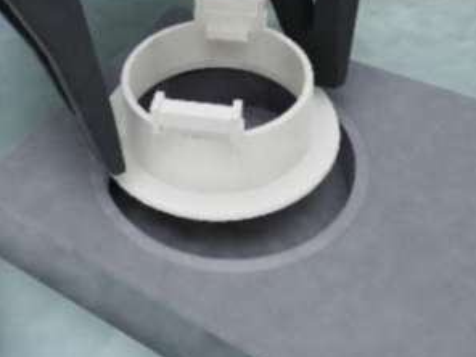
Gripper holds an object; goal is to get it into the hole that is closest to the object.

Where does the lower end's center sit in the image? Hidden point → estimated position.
[216, 125]
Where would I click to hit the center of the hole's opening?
[227, 149]
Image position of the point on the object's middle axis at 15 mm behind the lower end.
[216, 81]
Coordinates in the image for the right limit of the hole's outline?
[354, 152]
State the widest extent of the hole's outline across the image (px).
254
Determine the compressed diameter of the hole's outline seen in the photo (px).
188
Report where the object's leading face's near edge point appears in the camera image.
[214, 223]
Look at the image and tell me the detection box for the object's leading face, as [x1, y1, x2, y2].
[98, 53, 338, 223]
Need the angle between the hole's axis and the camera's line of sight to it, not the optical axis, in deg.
43
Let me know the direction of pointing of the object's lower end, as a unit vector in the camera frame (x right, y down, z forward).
[0.05, 0.77, 0.64]
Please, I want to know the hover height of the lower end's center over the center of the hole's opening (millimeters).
3
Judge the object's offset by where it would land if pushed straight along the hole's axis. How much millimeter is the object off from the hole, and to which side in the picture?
3 mm to the left
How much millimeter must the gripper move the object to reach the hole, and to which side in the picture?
3 mm to the right
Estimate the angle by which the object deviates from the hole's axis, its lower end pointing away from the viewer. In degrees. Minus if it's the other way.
-1
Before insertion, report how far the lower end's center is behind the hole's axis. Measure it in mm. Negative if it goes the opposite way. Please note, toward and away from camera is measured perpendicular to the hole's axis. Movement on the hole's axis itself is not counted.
6
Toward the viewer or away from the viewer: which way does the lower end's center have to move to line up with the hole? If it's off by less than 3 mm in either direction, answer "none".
toward
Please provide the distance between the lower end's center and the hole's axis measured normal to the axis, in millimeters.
6
